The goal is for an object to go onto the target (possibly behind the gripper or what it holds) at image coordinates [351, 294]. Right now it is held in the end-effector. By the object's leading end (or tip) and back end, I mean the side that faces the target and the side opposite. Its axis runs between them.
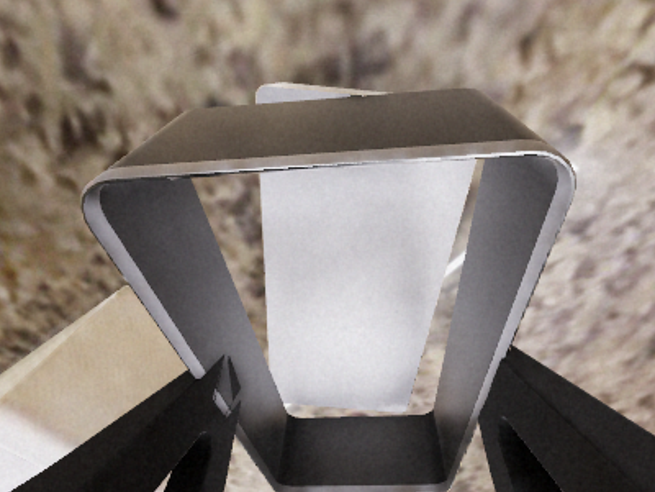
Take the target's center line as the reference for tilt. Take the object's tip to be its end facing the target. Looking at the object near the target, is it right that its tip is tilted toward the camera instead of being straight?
Yes
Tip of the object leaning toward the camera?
Yes
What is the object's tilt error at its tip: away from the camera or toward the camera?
The tip is off by 10° toward the camera.
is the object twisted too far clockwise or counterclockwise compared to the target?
counterclockwise
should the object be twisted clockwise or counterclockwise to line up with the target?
clockwise
